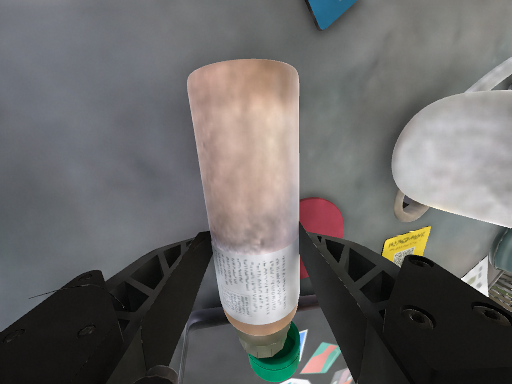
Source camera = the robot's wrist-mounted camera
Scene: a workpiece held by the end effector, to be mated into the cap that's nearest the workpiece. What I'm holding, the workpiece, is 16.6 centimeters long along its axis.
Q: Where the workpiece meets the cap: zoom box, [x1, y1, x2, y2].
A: [90, 124, 350, 384]
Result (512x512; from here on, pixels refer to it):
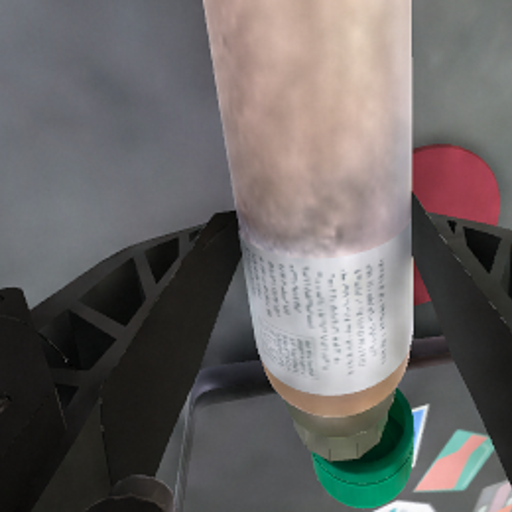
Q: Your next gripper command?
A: Swing the workpiece's back end 3.6 deg farther from the camera, pivoting on its leading end. Shift the workpiece 7.1 mm right and 2.5 mm farther from the camera. Then slide it straight in.
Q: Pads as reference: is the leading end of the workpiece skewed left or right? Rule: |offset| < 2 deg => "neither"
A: neither
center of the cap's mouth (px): (359, 416)
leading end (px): (340, 409)
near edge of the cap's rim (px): (364, 463)
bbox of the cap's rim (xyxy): [315, 378, 405, 463]
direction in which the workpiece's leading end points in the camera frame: [0.07, 0.95, 0.29]
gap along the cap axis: 6.6 mm
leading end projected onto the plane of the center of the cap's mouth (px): (341, 423)
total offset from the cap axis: 7.6 mm
